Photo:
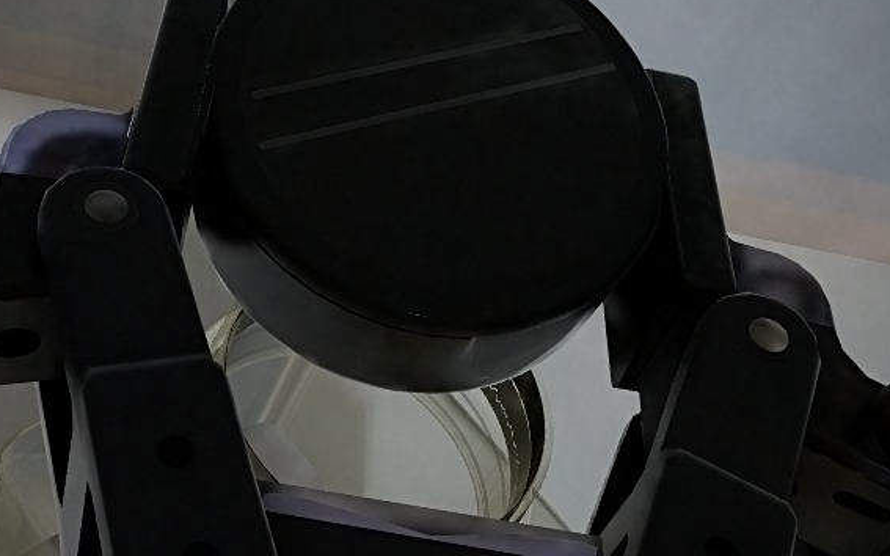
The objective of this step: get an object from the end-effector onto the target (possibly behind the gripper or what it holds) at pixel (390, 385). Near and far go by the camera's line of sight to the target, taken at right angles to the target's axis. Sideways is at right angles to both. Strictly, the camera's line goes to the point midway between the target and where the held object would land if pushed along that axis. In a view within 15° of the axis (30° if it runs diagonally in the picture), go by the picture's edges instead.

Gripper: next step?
Swing the object's rear end 14° away from the camera, pivoting on its lower end. Shift the object 10.3 mm right and 7.1 mm toward the camera. Then push it straight on.
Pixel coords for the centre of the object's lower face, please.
(407, 191)
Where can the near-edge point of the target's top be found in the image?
(318, 526)
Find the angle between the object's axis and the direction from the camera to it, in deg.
34
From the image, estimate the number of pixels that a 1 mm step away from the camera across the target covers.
5.8
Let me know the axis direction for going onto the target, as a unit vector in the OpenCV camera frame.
[-0.32, 0.66, 0.68]
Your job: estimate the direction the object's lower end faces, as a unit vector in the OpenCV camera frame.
[-0.21, 0.52, 0.83]
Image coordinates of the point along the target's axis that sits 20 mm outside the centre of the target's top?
(442, 298)
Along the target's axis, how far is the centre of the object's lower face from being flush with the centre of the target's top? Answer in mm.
26.7 mm
